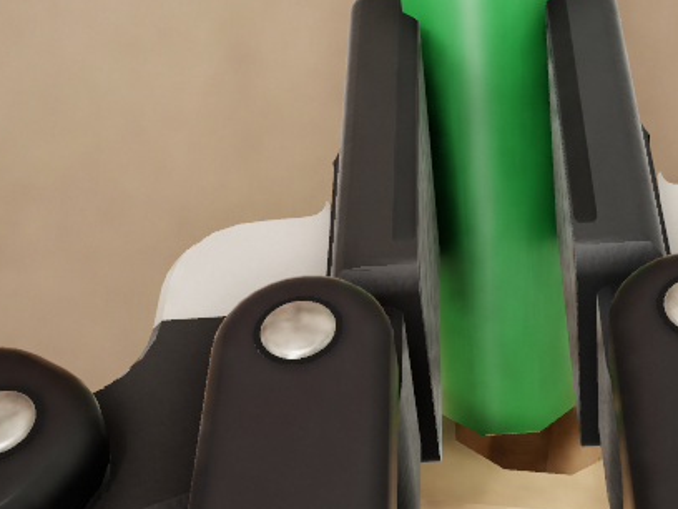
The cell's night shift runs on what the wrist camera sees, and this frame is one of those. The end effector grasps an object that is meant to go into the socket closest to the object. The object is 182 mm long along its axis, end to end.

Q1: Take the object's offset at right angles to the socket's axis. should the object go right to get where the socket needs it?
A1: yes
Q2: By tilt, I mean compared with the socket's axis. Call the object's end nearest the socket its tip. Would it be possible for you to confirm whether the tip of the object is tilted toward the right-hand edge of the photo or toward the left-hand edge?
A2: It is tilted toward the right-hand edge.
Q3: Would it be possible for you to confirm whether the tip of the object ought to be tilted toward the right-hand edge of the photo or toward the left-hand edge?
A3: It ought to be tilted toward the left-hand edge.
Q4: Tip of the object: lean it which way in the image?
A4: Left
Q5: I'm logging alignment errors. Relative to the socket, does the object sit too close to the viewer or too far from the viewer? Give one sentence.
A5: It sits too far from the viewer.
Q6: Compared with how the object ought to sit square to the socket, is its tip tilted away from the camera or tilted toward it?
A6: Away from the camera
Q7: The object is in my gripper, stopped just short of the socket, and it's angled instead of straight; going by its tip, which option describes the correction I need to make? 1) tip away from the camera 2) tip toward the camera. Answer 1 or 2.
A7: 2
